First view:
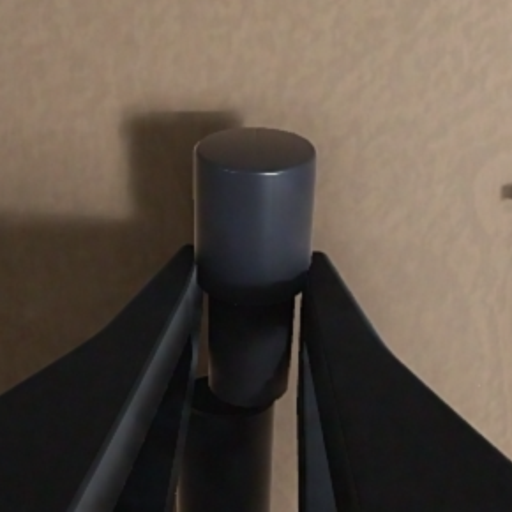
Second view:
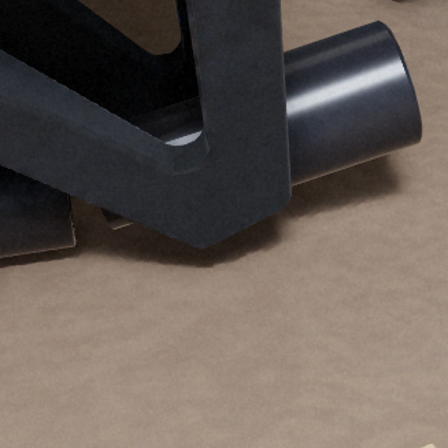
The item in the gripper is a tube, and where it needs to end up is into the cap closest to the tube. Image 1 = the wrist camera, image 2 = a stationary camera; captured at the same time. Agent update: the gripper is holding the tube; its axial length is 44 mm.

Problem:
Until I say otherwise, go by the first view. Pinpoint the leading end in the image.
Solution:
(248, 380)

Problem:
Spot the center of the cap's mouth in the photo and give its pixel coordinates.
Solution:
(225, 393)

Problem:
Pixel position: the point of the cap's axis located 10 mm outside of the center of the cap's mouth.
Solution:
(225, 344)

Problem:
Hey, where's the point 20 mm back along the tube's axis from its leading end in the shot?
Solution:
(251, 286)

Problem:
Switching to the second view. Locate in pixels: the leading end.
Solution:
(98, 182)

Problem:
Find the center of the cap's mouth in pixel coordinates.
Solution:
(67, 184)

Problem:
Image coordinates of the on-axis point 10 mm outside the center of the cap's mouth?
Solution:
(137, 173)

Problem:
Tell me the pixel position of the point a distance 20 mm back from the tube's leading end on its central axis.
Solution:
(237, 135)

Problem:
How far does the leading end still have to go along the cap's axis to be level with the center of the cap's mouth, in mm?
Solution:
4.3 mm

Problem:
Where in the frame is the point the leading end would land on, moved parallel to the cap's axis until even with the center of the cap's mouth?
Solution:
(67, 186)

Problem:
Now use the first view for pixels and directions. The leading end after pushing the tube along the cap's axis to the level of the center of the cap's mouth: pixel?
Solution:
(248, 402)

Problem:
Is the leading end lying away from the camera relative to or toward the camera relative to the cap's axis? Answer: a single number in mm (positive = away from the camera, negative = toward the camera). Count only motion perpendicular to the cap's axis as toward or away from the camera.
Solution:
-2.9

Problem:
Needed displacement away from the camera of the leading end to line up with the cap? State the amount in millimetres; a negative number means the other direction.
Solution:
2.9

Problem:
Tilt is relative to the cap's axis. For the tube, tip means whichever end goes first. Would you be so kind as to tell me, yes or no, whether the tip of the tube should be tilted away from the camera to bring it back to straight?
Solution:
No

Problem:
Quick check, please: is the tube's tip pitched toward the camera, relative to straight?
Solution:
No

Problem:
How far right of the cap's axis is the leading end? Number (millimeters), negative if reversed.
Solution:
4.0

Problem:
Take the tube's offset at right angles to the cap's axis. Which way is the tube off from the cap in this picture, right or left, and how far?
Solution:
Right, 4.0 mm

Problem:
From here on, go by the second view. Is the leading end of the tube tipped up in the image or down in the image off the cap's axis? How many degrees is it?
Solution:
10 degrees down

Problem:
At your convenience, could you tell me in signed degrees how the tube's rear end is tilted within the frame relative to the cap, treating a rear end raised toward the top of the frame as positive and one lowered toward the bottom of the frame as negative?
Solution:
+10°
